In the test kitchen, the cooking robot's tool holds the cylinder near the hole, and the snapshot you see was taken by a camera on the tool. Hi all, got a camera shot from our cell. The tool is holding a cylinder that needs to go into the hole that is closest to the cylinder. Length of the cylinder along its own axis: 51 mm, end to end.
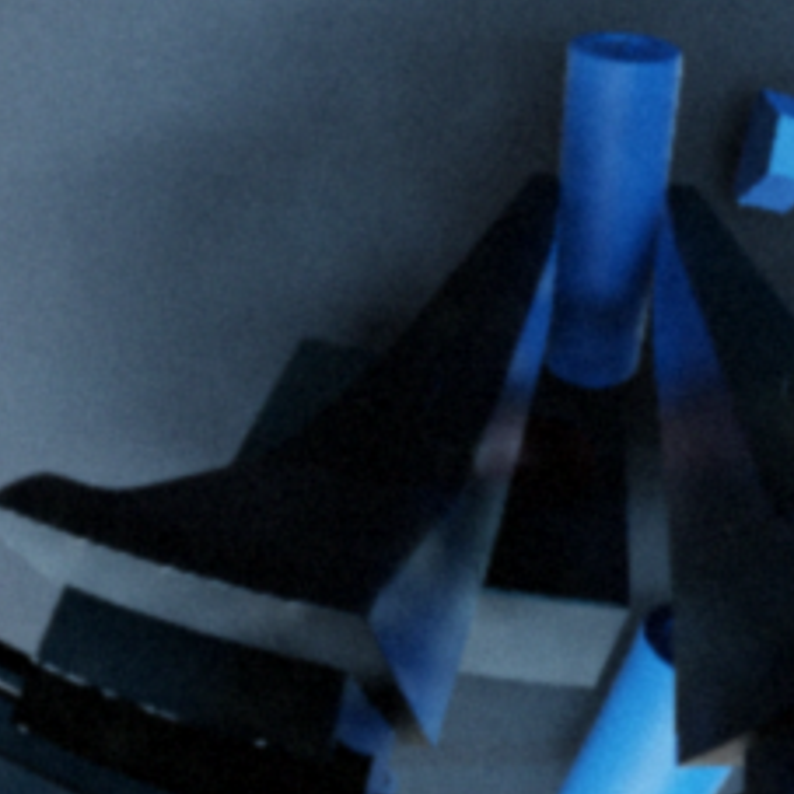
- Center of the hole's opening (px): (538, 455)
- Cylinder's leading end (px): (589, 362)
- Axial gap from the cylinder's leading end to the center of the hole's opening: 17.2 mm
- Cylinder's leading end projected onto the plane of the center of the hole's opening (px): (571, 440)
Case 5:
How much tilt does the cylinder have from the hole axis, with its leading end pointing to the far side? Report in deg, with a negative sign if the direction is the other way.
1.9
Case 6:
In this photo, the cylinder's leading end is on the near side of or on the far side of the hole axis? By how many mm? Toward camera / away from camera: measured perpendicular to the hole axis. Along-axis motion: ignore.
Far side, 5.0 mm
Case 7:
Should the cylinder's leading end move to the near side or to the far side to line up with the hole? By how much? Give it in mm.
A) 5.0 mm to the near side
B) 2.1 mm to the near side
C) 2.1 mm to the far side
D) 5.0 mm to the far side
A
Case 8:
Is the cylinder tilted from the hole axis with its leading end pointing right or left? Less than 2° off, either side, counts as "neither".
Right
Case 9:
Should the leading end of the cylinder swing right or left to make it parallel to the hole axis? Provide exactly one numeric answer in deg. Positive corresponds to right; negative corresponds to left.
-3.9
